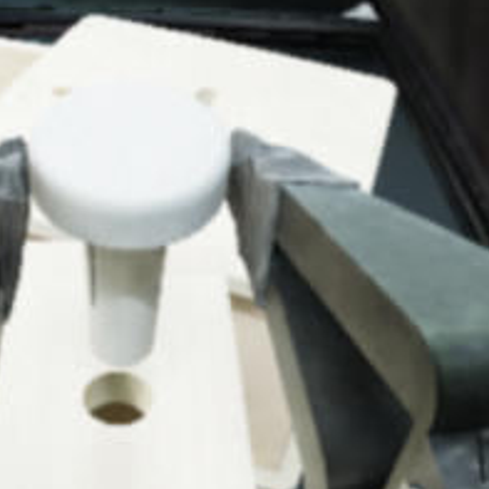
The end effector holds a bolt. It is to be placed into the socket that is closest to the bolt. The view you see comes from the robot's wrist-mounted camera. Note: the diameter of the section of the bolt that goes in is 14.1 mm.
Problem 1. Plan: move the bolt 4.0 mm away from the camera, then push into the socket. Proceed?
No. Tilt the bolt's back end 6 degrees away from the camera, pivoting on its bottom. Then make that move, and guide it straight in.
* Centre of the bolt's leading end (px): (121, 341)
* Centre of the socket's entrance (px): (118, 397)
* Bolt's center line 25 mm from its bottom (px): (124, 261)
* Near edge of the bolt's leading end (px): (120, 368)
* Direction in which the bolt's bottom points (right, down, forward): [-0.04, 0.72, 0.69]
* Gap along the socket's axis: 23.5 mm
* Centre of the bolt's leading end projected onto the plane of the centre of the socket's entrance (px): (118, 411)
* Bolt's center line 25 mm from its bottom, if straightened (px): (125, 251)
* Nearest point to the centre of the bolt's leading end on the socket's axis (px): (121, 328)
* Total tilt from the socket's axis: 6 degrees
